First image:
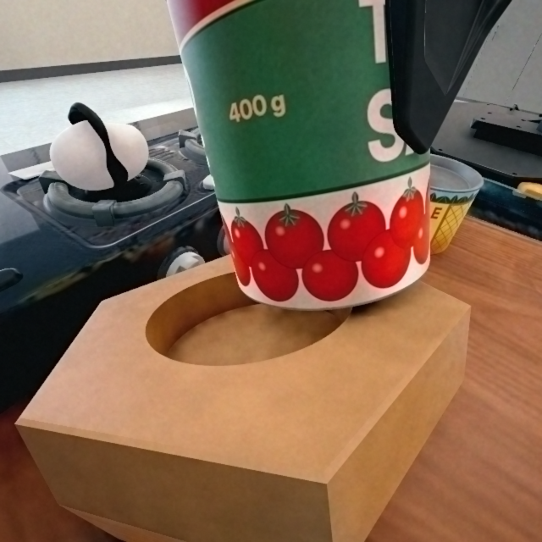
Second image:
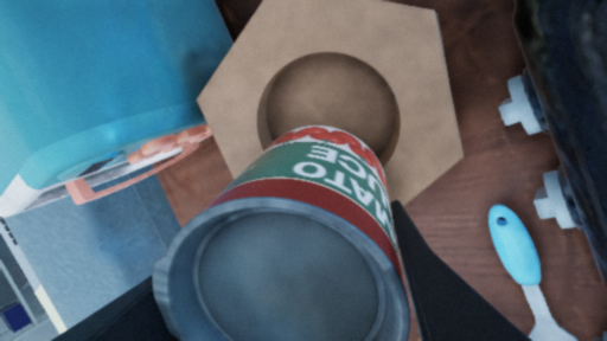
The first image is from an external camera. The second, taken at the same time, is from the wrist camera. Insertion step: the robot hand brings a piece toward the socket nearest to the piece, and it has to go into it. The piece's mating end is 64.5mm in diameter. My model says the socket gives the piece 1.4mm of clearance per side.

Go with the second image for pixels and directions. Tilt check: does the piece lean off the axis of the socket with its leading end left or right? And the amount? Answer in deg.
Right, 1.7°
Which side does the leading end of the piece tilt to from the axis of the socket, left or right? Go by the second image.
Right
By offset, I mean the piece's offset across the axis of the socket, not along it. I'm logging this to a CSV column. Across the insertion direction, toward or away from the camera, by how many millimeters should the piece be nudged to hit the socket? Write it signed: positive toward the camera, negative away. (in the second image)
29
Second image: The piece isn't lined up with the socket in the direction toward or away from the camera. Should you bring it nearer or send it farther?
Nearer
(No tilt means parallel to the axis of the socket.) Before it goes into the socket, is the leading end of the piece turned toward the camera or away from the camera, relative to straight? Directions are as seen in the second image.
away
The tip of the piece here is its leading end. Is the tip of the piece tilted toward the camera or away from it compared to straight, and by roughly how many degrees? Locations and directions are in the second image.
Away from the camera, 3.5°
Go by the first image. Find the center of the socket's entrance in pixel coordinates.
[250, 301]
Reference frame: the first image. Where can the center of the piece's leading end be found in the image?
[327, 263]
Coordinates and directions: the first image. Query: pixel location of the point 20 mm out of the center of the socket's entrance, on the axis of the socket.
[240, 244]
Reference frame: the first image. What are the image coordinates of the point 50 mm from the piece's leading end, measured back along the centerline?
[307, 107]
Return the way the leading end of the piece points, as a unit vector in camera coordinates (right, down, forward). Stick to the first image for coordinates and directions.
[0.19, 0.91, 0.37]
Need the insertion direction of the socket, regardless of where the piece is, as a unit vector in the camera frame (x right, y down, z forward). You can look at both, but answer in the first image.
[0.13, 0.93, 0.34]
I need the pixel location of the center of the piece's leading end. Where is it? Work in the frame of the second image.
[318, 190]
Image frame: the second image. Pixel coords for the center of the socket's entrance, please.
[326, 127]
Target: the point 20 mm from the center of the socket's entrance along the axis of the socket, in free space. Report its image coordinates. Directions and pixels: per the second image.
[321, 141]
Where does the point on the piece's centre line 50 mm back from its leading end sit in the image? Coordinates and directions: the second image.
[300, 246]
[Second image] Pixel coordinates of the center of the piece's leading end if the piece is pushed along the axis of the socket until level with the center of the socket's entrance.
[320, 184]
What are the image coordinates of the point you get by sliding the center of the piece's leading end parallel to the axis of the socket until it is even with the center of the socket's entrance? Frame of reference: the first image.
[328, 280]
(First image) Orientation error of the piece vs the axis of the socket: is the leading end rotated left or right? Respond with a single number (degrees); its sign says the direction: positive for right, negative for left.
3.1
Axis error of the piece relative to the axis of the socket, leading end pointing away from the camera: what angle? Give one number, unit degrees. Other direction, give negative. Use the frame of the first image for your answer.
2.3
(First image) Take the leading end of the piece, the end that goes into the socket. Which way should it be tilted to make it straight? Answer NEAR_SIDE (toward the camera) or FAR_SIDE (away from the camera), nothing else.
NEAR_SIDE
